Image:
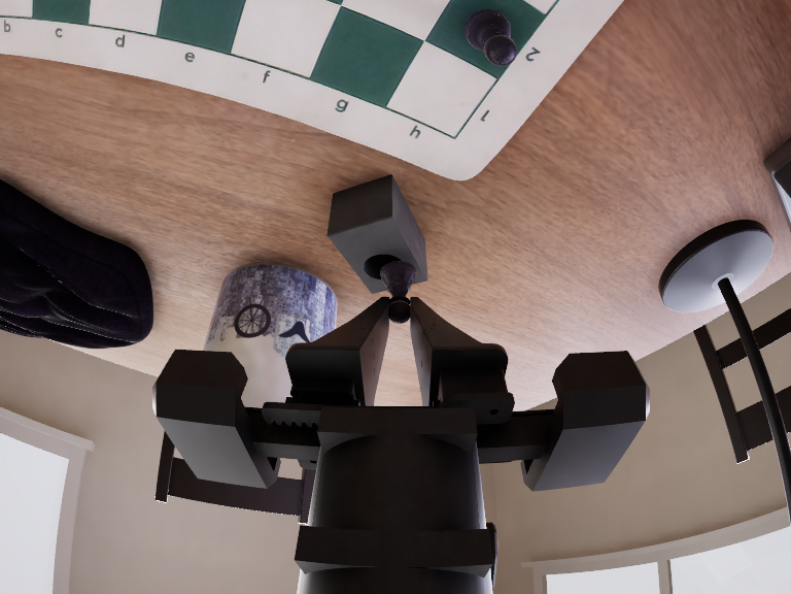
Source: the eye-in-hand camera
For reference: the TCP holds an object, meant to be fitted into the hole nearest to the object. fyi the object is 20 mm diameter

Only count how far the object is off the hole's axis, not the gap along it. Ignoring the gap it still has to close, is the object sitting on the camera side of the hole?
Yes
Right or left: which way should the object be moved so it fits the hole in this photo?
left
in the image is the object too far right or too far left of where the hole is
too far right
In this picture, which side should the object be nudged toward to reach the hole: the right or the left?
It should be nudged toward the left.
